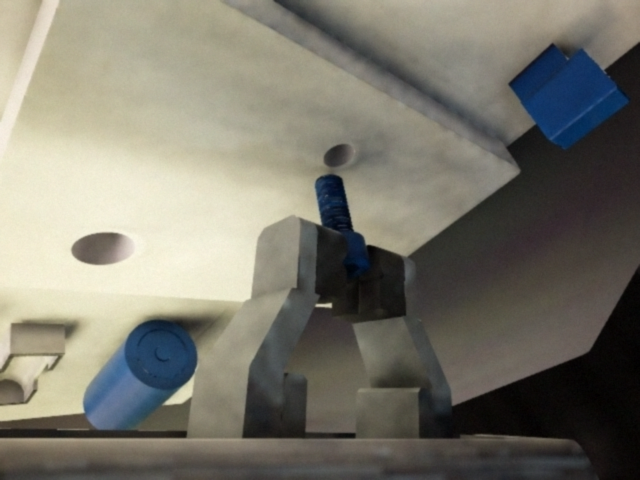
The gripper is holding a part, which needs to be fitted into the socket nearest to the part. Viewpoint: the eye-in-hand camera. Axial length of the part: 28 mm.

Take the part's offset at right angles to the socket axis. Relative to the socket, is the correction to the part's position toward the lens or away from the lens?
Toward the lens

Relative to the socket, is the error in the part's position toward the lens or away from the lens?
Away from the lens

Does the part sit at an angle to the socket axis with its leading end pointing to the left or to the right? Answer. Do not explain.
right

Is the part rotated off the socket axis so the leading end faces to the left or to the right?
right
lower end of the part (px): (328, 182)
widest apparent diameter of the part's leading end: 29 px
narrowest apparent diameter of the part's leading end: 17 px
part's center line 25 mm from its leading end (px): (343, 259)
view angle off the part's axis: 53.4°
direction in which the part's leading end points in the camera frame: [-0.15, -0.85, 0.50]
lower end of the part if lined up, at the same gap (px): (345, 169)
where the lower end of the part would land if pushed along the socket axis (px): (322, 168)
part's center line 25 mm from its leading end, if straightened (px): (358, 256)
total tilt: 8.6°
